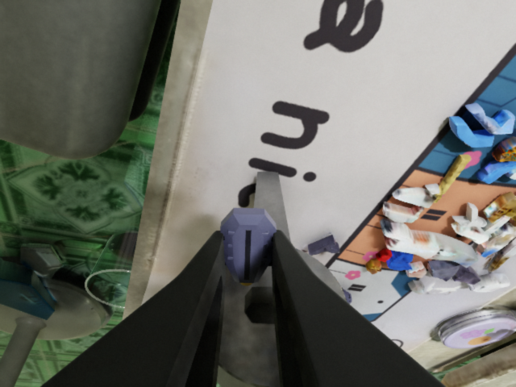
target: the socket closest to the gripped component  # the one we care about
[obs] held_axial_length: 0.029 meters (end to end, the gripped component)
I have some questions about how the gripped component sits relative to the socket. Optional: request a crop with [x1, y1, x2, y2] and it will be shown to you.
[130, 130, 340, 340]
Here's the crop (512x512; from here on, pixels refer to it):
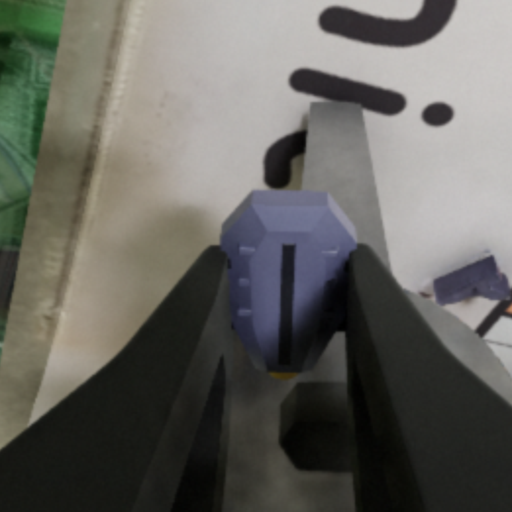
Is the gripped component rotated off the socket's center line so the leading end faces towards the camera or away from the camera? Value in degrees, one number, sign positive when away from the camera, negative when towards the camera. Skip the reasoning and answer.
-18
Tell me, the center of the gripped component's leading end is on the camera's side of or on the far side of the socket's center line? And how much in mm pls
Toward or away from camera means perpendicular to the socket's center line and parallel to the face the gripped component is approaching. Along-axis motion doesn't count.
camera's side, 1.2 mm
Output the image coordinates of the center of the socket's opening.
[349, 425]
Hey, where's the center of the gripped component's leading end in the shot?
[283, 368]
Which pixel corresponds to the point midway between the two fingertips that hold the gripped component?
[289, 277]
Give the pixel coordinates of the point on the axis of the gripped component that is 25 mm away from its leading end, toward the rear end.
[289, 221]
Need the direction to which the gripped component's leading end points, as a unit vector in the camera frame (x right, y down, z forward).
[-0.04, 0.89, 0.45]
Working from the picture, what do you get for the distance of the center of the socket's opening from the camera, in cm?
14.1 cm
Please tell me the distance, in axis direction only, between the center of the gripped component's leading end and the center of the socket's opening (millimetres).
17.1 mm
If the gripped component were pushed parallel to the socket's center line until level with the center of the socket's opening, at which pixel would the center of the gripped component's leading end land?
[281, 424]
